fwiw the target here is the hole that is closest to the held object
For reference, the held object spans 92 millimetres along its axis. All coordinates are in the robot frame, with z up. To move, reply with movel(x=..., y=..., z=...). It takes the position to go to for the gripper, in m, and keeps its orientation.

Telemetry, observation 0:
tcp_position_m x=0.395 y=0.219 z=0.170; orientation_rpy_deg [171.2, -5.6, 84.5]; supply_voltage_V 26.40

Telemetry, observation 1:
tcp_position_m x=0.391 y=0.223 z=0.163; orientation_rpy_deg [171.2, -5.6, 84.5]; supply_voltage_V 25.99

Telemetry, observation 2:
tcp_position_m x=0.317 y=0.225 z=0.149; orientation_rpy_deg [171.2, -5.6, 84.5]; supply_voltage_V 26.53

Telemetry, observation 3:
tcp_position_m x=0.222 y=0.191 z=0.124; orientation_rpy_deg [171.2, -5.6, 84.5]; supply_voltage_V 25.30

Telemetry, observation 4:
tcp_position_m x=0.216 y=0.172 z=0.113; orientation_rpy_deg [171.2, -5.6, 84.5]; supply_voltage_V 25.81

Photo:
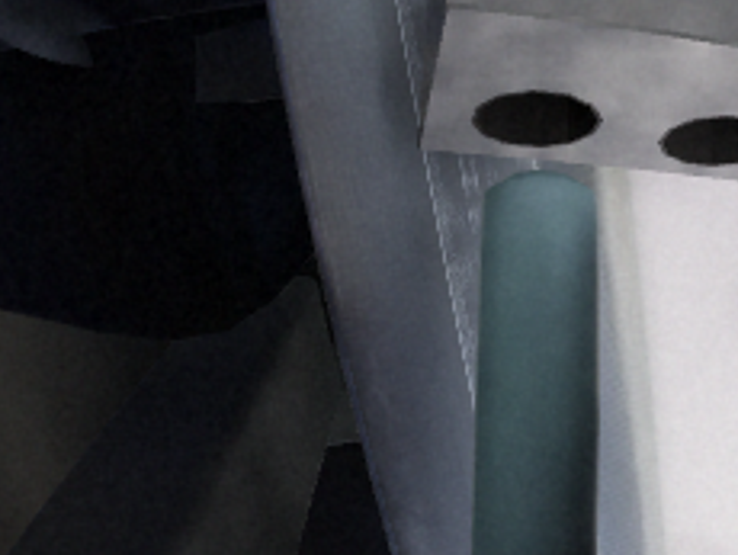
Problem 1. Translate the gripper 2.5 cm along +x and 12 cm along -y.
movel(x=0.241, y=0.052, z=0.113)
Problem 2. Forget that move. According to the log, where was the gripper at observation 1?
x=0.391 y=0.223 z=0.163
